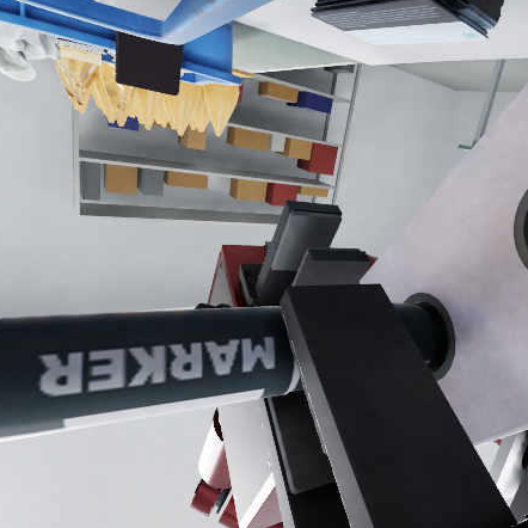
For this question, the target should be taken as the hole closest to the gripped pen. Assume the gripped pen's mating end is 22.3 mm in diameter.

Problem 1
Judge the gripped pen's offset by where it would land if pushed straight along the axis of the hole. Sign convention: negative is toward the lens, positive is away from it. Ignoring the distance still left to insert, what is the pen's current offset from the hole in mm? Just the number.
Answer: 2.0

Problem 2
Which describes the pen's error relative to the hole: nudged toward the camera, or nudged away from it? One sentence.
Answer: It's nudged away from the camera.
